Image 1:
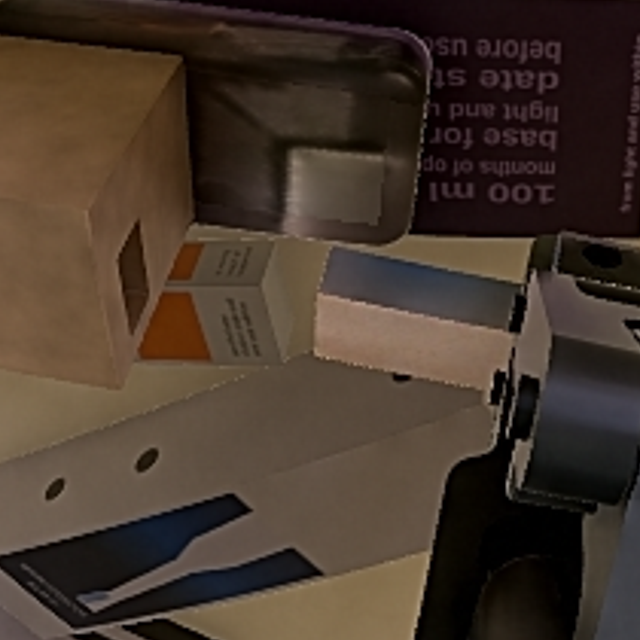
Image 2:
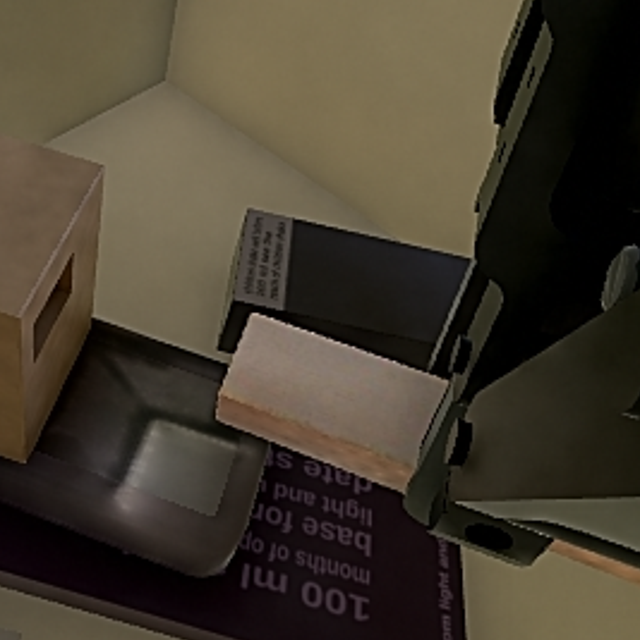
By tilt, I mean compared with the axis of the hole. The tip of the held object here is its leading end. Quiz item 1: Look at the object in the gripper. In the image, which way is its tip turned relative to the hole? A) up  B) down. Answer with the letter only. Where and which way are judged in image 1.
A
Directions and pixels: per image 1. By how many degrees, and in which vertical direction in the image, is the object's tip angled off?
7° up
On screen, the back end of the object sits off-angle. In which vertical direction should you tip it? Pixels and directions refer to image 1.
Up
